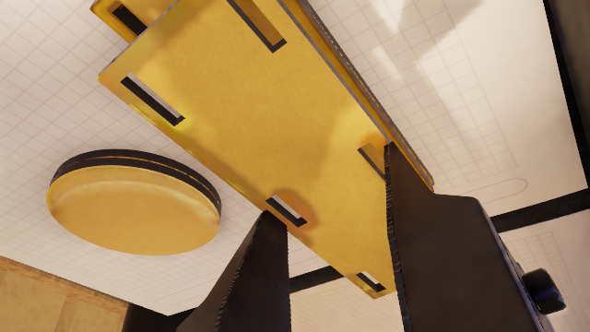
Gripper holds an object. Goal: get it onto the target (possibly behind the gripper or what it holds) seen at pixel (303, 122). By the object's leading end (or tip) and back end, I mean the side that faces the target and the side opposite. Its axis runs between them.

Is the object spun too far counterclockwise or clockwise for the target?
Counterclockwise

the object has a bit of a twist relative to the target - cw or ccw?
ccw

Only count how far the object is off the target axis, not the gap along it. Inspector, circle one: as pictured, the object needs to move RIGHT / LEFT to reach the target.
Left

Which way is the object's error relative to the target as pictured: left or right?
Right

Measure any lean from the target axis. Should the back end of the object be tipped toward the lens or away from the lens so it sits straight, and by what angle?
Away from the lens, 8°

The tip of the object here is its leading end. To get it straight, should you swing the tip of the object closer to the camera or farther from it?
closer

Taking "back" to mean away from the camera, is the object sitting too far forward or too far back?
too far back

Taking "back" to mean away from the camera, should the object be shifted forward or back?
forward
